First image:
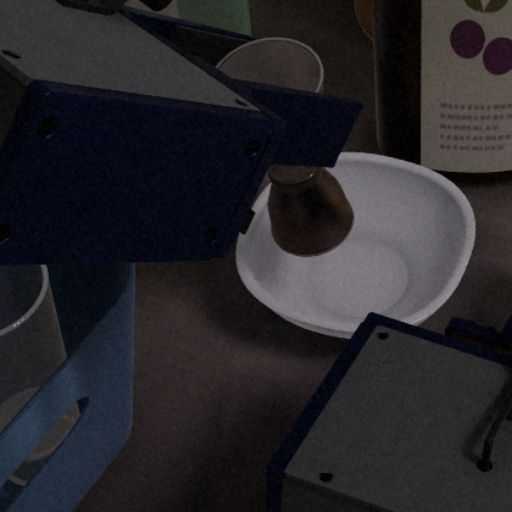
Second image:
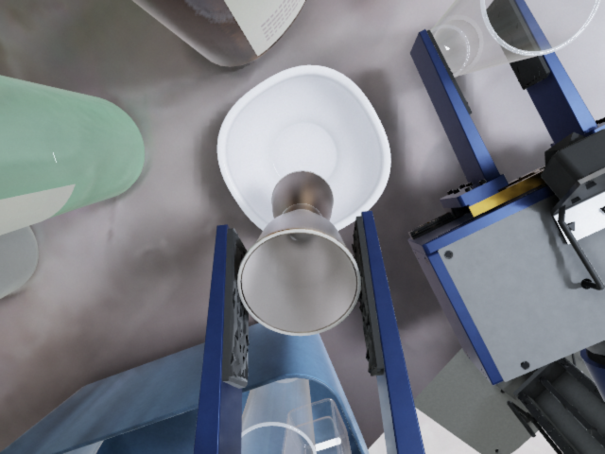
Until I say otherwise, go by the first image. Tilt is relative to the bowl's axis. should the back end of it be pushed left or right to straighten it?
right
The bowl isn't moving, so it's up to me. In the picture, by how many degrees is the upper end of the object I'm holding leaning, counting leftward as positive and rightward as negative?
8°
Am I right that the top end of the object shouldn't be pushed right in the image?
No
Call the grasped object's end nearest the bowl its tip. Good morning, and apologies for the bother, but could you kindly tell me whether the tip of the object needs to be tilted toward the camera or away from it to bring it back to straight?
Toward
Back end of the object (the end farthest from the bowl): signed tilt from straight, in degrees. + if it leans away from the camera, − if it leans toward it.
-6°
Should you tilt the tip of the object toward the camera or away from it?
toward
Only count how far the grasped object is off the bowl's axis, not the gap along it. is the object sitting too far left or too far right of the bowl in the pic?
too far left
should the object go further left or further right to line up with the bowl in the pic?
further right
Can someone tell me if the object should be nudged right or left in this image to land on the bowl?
It should be nudged right.
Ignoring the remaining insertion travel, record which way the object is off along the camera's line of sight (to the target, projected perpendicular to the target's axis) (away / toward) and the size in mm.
Toward, 12 mm
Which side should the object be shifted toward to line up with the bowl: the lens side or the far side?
the far side
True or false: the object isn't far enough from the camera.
True
